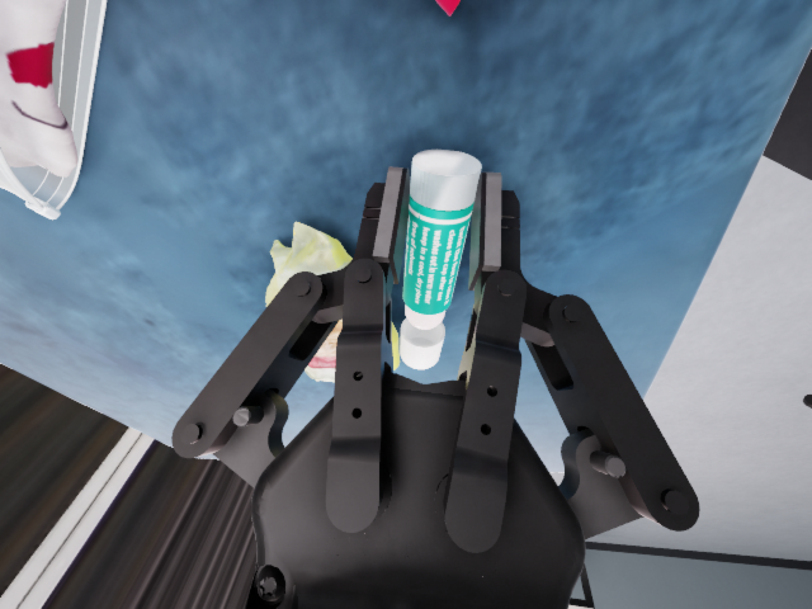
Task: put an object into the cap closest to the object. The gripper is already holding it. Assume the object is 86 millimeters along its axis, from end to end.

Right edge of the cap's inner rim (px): (442, 331)
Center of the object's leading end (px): (424, 317)
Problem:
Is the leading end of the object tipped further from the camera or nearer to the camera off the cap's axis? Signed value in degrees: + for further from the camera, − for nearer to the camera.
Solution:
0
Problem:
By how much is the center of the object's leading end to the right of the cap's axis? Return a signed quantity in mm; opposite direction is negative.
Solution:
-0.3
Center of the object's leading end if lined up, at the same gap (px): (424, 319)
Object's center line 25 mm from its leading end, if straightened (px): (428, 284)
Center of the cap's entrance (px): (423, 329)
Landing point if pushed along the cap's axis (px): (422, 326)
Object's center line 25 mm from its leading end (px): (428, 284)
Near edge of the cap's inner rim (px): (421, 344)
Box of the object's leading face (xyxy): [407, 305, 440, 330]
